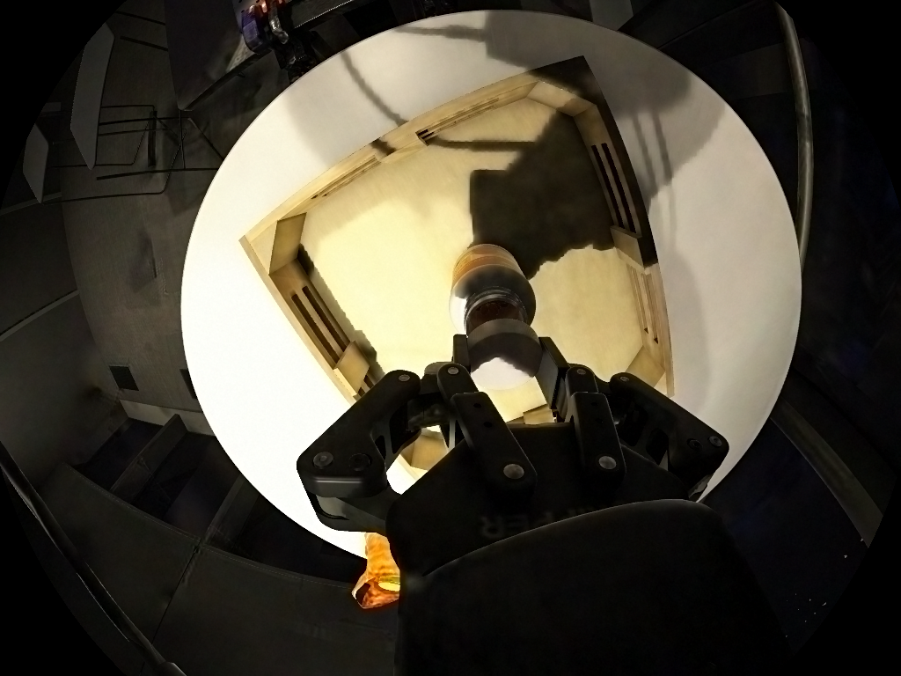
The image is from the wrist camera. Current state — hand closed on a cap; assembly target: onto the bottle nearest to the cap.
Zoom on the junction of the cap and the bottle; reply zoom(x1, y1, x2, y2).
zoom(420, 250, 580, 410)
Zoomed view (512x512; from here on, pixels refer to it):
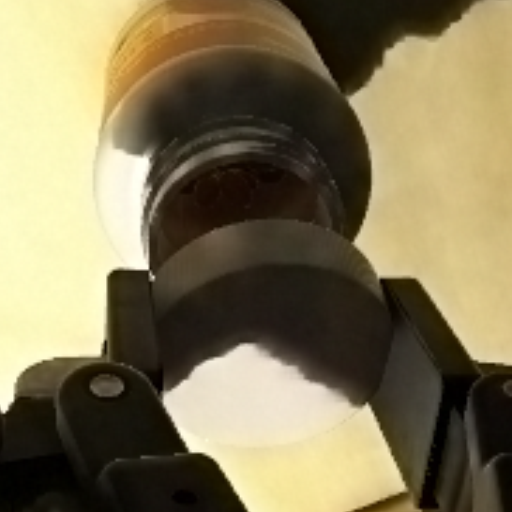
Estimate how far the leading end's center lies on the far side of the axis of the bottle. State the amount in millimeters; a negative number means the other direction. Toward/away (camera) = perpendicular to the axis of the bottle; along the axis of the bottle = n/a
5
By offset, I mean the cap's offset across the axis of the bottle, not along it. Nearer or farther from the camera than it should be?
farther
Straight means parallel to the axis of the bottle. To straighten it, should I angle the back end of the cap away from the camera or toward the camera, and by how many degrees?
Toward the camera, 11 degrees
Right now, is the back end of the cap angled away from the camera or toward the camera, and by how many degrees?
Away from the camera, 11 degrees
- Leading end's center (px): [262, 318]
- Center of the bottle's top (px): [246, 244]
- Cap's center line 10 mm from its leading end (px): [269, 359]
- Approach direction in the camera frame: [0.04, -0.47, 0.88]
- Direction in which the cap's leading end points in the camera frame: [0.00, -0.63, 0.78]
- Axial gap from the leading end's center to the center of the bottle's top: 17 mm
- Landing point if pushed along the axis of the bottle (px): [252, 270]
